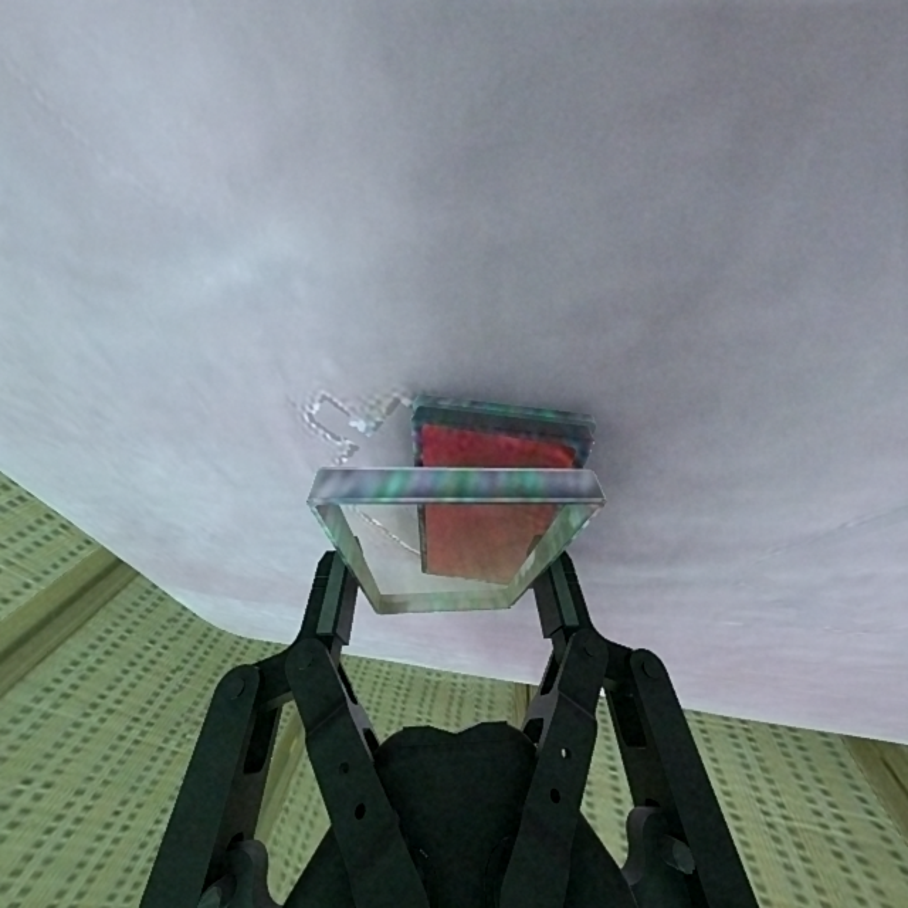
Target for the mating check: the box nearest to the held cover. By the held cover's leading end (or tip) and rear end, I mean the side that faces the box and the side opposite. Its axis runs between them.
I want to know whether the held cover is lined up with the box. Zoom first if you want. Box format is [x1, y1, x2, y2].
[200, 250, 680, 730]
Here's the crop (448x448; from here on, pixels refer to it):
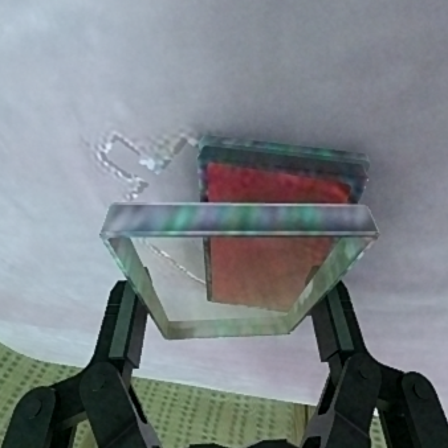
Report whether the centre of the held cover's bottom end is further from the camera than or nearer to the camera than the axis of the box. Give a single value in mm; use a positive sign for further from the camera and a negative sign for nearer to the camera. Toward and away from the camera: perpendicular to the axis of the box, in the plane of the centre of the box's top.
-9.0
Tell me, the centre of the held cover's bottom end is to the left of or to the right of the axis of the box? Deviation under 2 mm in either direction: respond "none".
left
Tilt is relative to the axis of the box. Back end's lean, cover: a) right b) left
a
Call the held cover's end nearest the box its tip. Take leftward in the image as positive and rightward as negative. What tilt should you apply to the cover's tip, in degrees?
-13°
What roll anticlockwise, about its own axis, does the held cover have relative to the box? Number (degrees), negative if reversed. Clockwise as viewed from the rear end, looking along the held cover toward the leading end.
-3
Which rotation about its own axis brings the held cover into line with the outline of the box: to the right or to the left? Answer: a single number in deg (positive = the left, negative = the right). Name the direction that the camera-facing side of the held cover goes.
3
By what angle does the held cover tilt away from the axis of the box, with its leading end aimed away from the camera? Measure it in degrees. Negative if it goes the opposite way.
-12
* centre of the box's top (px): (266, 255)
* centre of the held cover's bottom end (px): (233, 283)
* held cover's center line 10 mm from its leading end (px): (233, 305)
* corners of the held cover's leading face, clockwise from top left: (106, 201), (372, 203), (288, 319), (166, 322)
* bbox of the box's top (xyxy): [195, 154, 370, 321]
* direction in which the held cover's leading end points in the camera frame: [-0.04, -0.77, 0.64]
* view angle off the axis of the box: 51°
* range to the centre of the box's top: 16.3 cm
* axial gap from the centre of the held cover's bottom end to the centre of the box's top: 28.0 mm
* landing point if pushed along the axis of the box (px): (242, 240)
